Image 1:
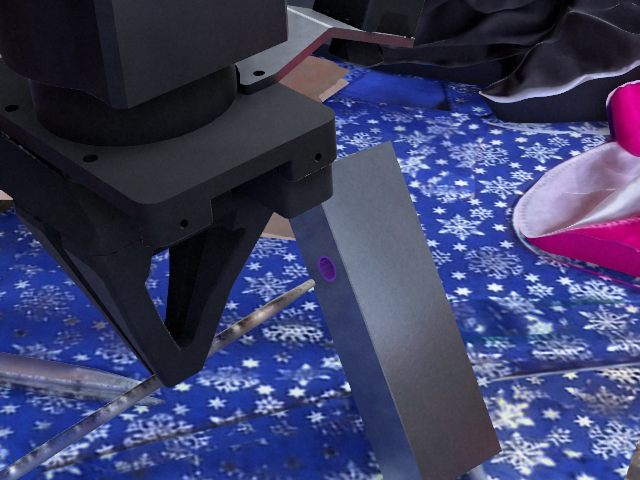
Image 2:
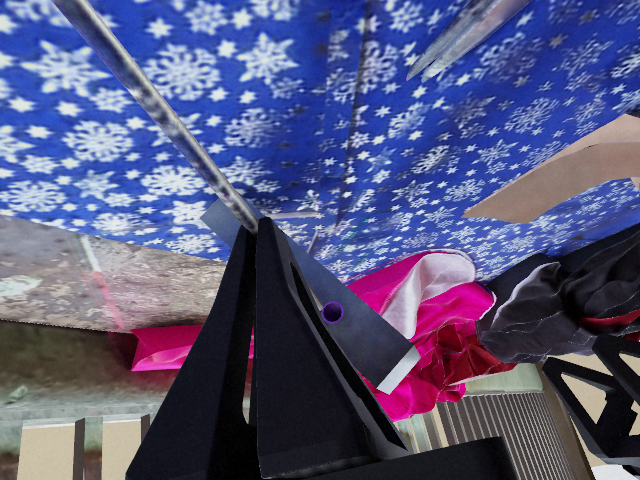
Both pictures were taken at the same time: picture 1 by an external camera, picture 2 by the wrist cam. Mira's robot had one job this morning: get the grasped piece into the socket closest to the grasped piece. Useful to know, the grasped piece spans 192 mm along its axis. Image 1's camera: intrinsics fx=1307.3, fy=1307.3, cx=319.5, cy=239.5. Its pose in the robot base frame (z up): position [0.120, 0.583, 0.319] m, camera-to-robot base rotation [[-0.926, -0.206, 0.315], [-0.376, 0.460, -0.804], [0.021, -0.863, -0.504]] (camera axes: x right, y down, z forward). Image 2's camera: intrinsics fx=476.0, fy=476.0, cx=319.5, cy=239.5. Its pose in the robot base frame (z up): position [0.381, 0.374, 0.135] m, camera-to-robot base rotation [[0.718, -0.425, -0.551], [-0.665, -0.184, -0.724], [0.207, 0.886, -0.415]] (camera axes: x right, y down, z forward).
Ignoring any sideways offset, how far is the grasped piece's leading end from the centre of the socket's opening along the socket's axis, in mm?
8.3 mm

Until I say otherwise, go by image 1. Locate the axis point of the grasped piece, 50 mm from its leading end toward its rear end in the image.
[200, 353]

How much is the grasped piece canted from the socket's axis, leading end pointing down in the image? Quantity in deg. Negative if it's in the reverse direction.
-8

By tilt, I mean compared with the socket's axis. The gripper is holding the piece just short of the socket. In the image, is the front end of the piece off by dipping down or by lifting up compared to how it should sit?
up

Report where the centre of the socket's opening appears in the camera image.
[327, 268]

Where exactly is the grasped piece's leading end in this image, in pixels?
[314, 281]

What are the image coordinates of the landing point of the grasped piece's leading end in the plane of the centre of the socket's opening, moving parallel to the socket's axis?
[332, 273]

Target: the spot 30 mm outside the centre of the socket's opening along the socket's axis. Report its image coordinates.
[260, 297]

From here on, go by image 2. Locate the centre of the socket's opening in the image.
[332, 312]

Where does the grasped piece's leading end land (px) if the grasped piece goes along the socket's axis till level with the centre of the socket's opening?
[326, 312]

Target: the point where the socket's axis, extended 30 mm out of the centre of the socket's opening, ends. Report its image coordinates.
[312, 294]

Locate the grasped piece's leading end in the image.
[320, 308]

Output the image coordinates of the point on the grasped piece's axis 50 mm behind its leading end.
[273, 250]

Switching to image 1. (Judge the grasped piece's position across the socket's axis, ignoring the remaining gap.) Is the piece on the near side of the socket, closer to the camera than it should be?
Yes

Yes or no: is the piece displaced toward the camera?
Yes

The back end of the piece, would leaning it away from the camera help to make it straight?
No

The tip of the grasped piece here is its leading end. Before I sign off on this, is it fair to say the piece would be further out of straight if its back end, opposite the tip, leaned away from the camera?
Yes

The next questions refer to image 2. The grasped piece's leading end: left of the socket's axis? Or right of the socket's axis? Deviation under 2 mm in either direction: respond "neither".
left

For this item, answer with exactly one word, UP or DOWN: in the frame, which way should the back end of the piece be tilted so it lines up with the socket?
DOWN

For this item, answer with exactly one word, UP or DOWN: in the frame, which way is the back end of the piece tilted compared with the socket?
UP
